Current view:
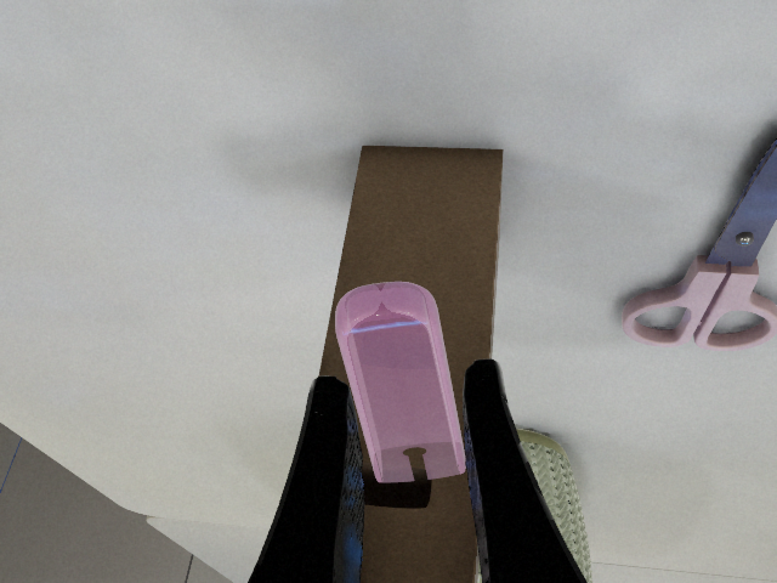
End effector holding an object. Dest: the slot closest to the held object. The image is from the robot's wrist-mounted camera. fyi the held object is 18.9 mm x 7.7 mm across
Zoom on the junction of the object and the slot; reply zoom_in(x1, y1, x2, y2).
zoom_in(280, 280, 550, 550)
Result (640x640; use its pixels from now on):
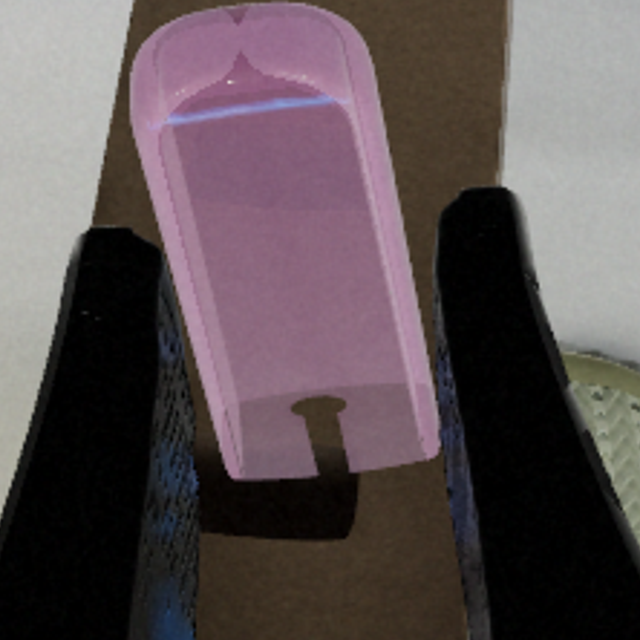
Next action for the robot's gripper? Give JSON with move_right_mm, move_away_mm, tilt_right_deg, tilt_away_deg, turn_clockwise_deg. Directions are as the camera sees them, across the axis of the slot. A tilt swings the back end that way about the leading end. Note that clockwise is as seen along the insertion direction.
{"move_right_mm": -8.5, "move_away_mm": 2.8, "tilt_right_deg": 1, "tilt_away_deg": 1, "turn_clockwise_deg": 12}
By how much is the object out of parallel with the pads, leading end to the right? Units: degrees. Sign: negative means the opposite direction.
1
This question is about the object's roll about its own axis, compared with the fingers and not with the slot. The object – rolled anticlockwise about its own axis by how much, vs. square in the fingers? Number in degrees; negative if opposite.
3
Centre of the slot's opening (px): [247, 485]
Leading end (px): [330, 430]
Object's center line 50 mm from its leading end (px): [274, 184]
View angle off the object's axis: 18°
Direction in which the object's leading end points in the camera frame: [0.10, 0.50, 0.86]
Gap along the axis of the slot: 16.3 mm
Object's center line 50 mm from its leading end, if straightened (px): [279, 166]
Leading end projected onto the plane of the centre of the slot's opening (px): [341, 489]
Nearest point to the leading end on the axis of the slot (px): [227, 426]
